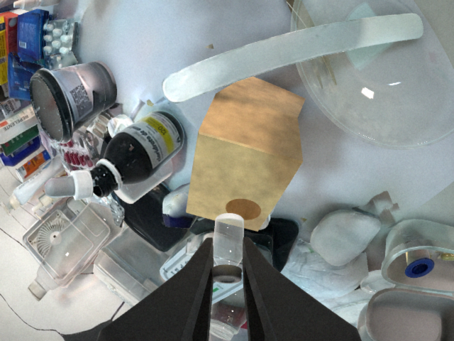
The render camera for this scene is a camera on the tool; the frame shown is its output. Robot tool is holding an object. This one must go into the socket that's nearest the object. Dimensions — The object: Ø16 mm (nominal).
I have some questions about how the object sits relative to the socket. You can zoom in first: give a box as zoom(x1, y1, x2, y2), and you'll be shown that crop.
zoom(150, 170, 300, 320)
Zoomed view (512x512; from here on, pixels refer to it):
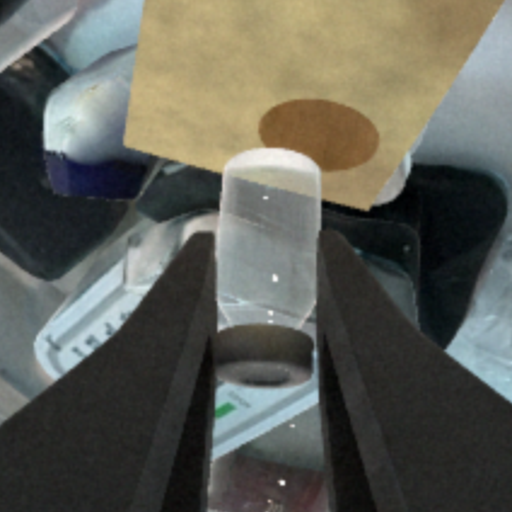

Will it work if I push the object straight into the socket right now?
Not yet. Tilt the object's tail end 7° to the left, pivoting on its leading end. Move the object 7 mm to the right and 4 mm further from the camera. Then guide it straight in.

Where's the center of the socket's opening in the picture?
(318, 137)

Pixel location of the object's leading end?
(272, 175)

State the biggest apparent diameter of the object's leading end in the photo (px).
98

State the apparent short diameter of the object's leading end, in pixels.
52

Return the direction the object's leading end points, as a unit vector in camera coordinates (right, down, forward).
[0.05, -0.71, 0.71]

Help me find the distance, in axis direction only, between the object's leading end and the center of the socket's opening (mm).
12

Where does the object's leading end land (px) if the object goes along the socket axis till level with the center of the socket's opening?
(283, 118)

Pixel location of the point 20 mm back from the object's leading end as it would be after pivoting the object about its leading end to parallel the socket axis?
(251, 285)
